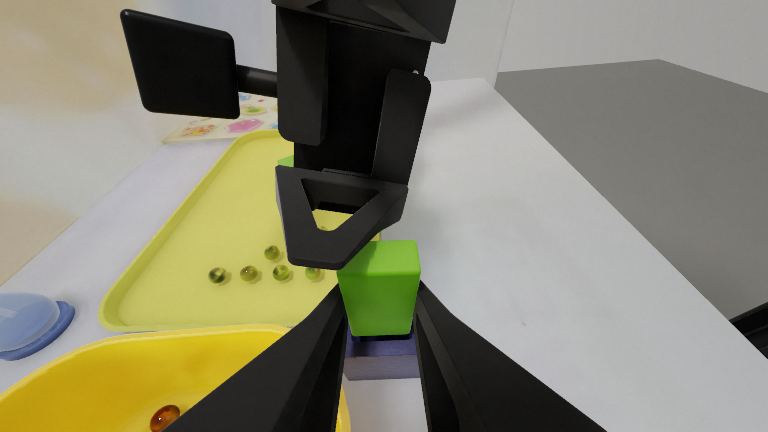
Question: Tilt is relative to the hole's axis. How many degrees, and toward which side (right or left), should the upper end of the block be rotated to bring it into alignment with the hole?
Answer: 3° to the left
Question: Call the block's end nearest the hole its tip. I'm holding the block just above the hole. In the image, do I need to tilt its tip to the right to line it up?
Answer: Yes
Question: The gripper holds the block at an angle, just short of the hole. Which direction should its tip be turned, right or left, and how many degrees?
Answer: Right, 3 degrees
